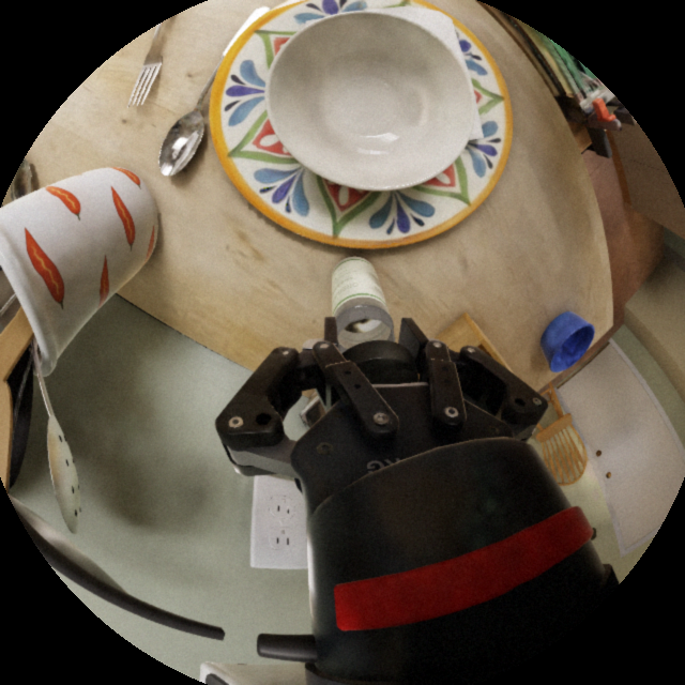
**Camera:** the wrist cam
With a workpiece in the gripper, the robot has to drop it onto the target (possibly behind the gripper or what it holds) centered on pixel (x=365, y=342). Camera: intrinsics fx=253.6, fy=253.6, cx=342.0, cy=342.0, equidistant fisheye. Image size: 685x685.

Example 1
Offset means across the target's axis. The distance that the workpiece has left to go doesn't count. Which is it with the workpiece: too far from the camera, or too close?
Too close to the camera, 5 mm.
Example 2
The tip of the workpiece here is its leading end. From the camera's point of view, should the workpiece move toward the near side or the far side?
Toward the far side.
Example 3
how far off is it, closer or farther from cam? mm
closer, 5 mm
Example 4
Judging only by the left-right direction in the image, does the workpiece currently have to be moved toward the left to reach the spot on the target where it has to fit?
Yes
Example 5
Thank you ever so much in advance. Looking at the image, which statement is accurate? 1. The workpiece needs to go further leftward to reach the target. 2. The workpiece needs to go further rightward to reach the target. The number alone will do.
1
